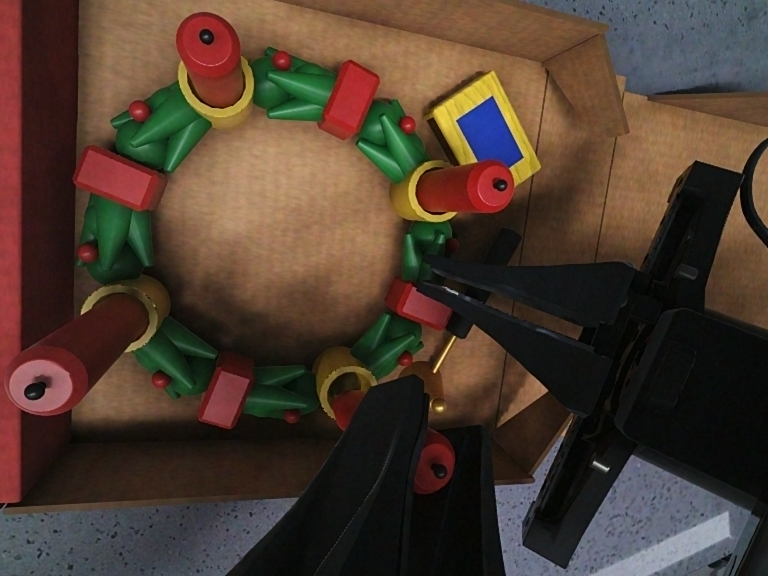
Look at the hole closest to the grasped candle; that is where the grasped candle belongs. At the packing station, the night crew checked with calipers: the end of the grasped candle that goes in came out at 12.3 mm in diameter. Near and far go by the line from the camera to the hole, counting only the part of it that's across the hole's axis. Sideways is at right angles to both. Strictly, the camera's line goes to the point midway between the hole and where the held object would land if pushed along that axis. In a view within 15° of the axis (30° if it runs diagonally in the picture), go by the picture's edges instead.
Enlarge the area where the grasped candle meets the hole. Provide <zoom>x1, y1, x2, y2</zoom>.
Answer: <zoom>300, 350, 400, 450</zoom>
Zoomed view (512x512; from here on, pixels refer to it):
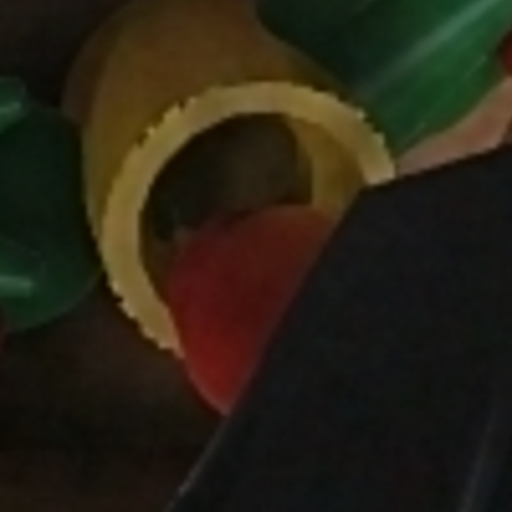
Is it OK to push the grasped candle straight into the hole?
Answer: Not yet. Tilt the grasped candle's rear end 11 degrees to the left and 5 degrees further from the camera, pivoting on its leading end. Move the grasped candle 3.2 mm to the right. Then push it straight in.
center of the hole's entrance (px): [256, 225]
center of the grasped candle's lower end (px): [238, 283]
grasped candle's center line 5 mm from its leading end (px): [259, 298]
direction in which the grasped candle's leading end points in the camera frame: [-0.39, 0.00, 0.92]
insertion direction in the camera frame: [-0.27, -0.16, 0.95]
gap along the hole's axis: 3.7 mm
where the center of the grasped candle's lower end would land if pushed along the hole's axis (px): [229, 265]
